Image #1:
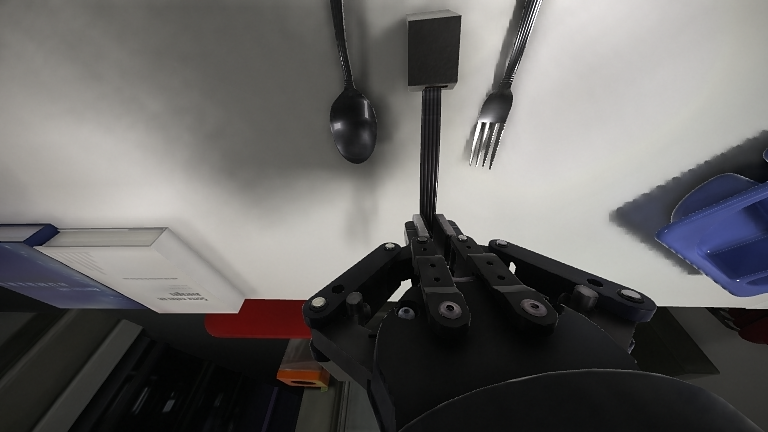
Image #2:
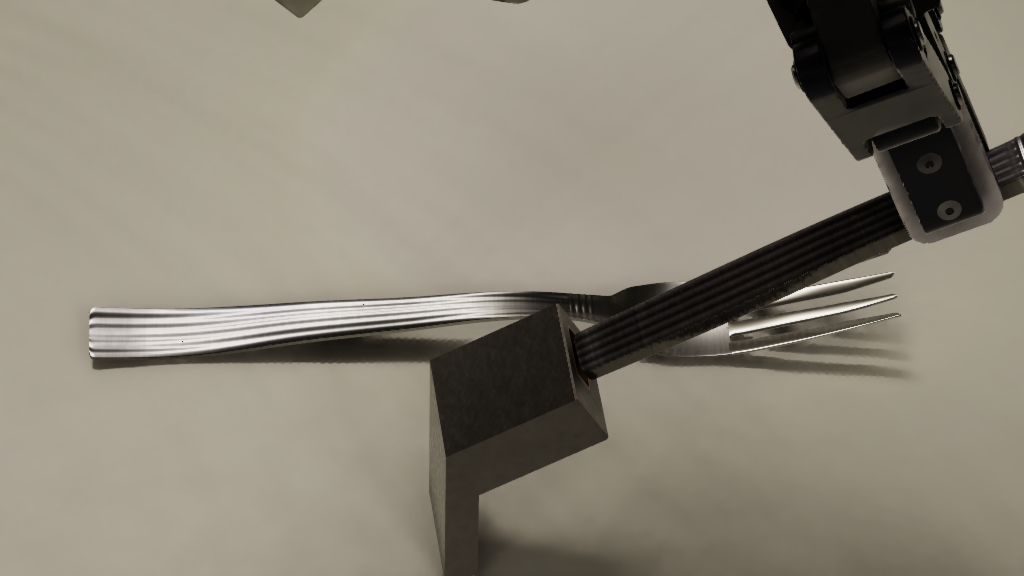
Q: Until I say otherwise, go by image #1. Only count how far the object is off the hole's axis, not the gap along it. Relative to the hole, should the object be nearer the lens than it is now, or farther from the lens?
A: Farther

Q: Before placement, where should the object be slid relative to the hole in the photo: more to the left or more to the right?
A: It should be slid more to the right.

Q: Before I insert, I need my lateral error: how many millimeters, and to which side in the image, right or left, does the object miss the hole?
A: 3 mm, left

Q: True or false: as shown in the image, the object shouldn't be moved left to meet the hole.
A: True
